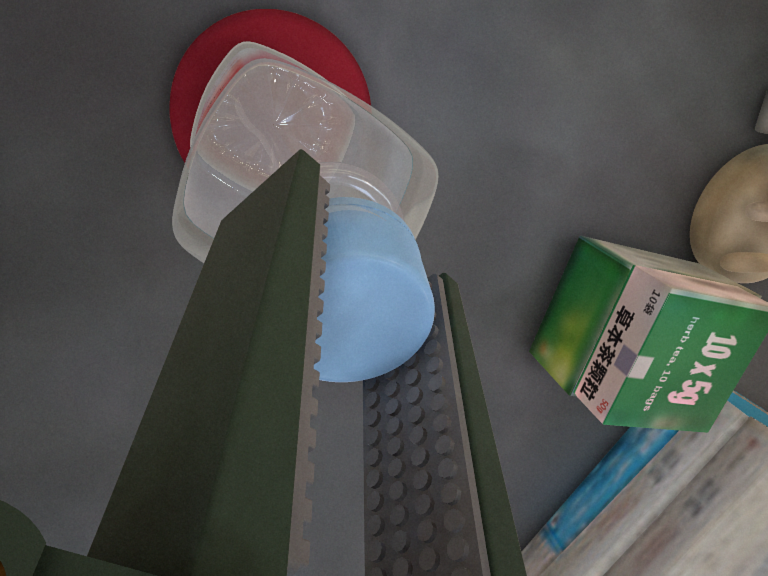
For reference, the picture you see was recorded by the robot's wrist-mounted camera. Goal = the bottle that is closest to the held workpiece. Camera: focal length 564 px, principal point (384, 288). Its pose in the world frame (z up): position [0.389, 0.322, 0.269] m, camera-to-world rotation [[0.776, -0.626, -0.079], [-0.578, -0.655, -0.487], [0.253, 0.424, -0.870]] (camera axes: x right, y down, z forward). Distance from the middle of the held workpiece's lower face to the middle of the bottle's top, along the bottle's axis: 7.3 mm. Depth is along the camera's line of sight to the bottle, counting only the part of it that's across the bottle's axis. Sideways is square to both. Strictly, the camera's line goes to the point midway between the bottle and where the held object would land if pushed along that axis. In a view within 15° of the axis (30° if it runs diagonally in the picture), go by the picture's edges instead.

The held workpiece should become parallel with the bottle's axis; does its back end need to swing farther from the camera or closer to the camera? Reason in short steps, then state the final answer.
Leading end at (341, 264)
10 mm back along its center line: (346, 295)
If it were straight, that would be at (351, 285)
The difference has a component of 7.3 px farther from the camera
At about 4.67 px/mm, that's 7.3 / 4.67 = 1.6 mm
Its back end leans asin(1.6 / 10) = 9° that way, so its leading end points closer to the camera
Final answer: closer
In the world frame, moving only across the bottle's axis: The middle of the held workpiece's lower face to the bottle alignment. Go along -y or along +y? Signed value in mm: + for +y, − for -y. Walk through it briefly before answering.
Move right ≈ -0.1 mm, along [0.97, -0.26, 0.00]
Move farther from the camera ≈ -2.5 mm, along [-0.26, -0.97, 0.00]
y: -0.1 × -0.26 + -2.5 × -0.97 = 2.5 mm
Final answer: 2.5
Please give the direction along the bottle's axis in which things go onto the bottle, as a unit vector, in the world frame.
[0.00, 0.00, -1.00]
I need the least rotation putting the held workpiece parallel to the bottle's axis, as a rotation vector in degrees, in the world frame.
[-6, 12, 0]
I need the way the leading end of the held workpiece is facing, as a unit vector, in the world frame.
[0.21, 0.11, -0.97]
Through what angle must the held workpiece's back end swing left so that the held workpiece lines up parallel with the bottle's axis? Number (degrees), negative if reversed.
-10
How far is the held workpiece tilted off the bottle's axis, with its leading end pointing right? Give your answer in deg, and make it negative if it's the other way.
10
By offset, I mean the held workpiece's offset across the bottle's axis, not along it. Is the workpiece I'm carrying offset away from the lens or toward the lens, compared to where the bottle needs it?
It's offset away from the lens.
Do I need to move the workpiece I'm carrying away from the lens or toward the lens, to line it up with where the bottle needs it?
I need to move it toward the lens.
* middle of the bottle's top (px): (330, 242)
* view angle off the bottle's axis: 23°
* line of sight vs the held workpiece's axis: 36°
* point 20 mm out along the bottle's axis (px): (349, 280)
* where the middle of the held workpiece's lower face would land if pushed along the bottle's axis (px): (335, 251)
